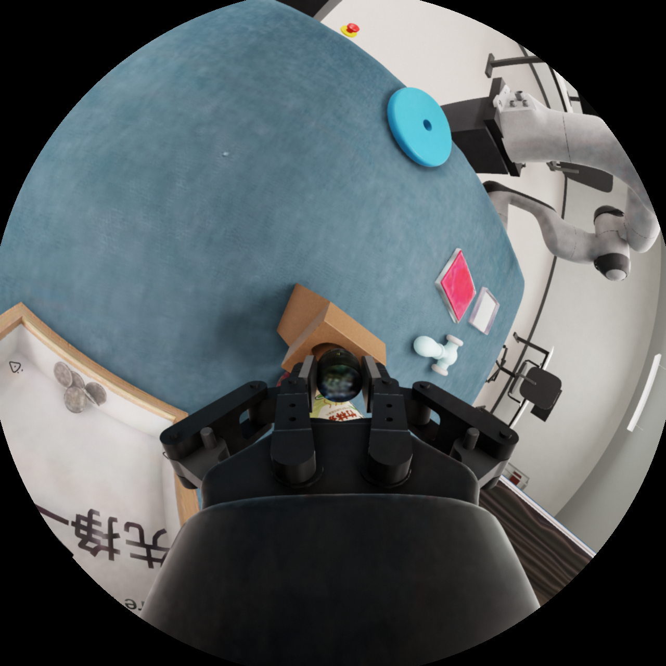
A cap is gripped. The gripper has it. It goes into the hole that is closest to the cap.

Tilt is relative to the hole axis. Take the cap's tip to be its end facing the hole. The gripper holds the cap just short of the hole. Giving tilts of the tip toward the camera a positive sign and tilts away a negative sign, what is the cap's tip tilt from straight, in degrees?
-12°
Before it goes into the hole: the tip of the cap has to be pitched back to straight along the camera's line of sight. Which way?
Toward the lens
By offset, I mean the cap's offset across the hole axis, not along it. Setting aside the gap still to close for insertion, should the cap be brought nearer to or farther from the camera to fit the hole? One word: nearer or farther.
farther
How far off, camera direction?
3.1 mm too close to the camera.
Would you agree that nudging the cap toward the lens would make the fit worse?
Yes
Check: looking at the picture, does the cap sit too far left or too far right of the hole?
Too far right
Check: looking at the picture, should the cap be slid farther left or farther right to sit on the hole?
Farther left
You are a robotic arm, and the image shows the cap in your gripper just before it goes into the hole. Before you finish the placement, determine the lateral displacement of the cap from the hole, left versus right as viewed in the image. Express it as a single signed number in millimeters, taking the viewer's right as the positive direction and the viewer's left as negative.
+6.4 mm
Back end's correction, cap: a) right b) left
b
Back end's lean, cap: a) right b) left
a
